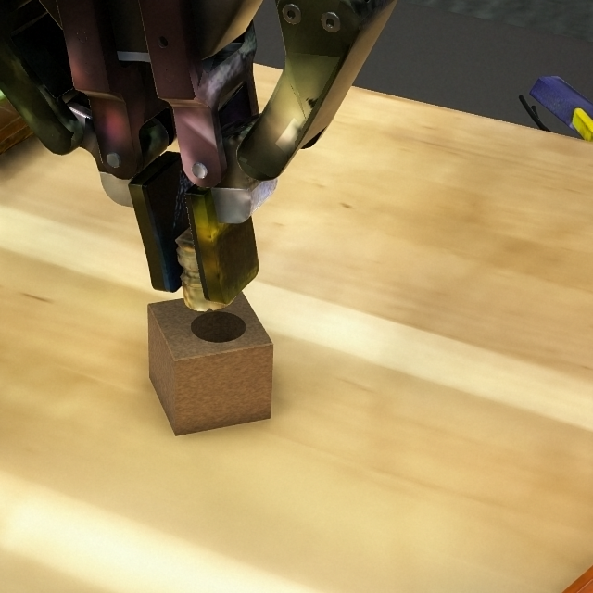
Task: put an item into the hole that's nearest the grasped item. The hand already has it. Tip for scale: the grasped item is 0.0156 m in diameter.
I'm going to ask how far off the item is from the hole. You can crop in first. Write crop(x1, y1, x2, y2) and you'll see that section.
crop(160, 260, 280, 380)
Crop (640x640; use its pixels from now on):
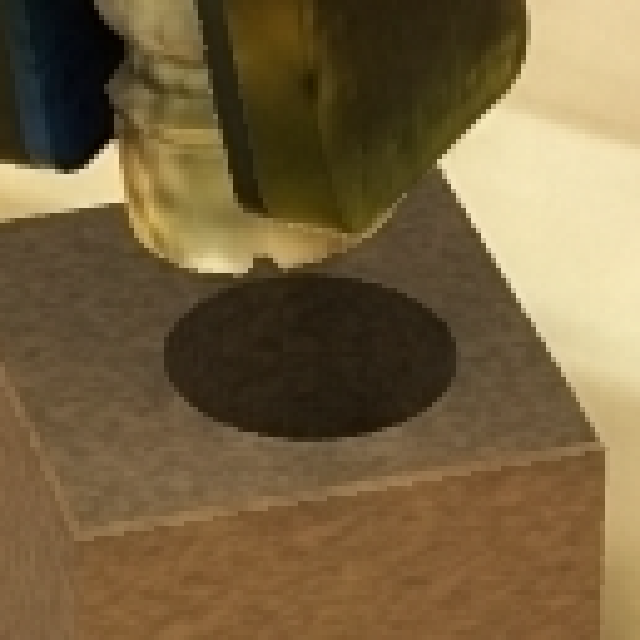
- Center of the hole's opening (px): (310, 355)
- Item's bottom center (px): (271, 215)
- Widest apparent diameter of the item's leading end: 278 px
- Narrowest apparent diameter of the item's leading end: 137 px
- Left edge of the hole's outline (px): (162, 355)
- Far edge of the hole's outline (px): (311, 274)
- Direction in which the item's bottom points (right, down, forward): [0.12, 0.86, 0.50]
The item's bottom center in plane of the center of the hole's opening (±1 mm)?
No
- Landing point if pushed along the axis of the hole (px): (270, 400)
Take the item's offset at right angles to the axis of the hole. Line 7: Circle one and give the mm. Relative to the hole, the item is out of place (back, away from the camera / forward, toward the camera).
Forward, toward the camera, 5 mm
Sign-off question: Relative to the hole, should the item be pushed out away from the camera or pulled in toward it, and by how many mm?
Out away from the camera, 5 mm
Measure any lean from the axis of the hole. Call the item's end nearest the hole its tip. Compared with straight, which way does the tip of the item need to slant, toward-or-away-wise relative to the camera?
Away from the camera
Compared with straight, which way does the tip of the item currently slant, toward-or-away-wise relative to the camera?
Toward the camera
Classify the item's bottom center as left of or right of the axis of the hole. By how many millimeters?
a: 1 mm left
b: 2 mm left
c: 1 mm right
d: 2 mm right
b
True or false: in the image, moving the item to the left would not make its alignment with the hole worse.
False
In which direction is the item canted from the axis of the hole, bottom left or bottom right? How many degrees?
Right, 9.0°
